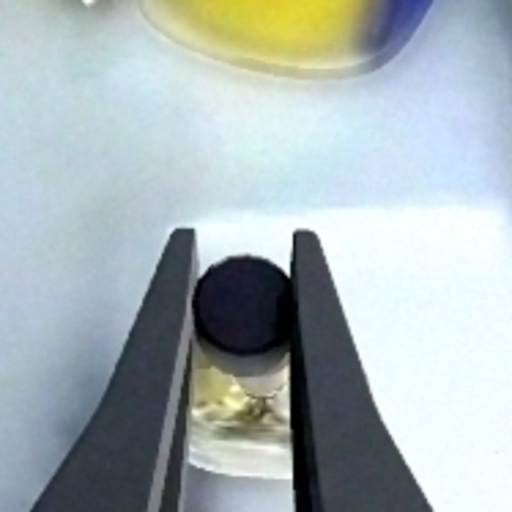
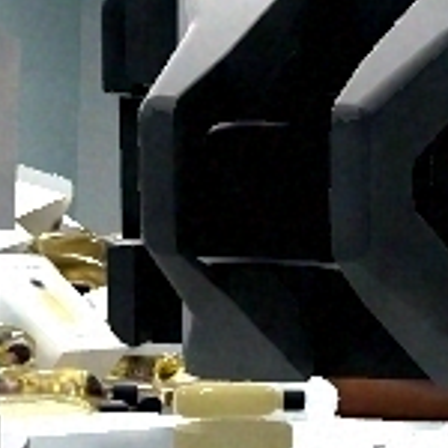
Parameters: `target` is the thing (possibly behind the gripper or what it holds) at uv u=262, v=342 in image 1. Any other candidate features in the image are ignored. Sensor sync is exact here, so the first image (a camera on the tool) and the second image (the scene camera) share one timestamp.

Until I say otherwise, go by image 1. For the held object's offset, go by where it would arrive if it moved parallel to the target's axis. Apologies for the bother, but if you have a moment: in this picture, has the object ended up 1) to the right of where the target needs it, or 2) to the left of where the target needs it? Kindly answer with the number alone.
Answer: 2
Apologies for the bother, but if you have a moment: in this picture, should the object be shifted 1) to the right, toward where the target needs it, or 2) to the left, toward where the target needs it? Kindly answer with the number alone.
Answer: 1
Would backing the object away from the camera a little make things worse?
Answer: No
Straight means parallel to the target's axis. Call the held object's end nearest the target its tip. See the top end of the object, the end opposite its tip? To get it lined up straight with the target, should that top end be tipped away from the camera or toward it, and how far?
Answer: Away from the camera, 2 degrees.
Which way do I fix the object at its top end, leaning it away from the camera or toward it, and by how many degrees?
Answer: Away from the camera, 2°
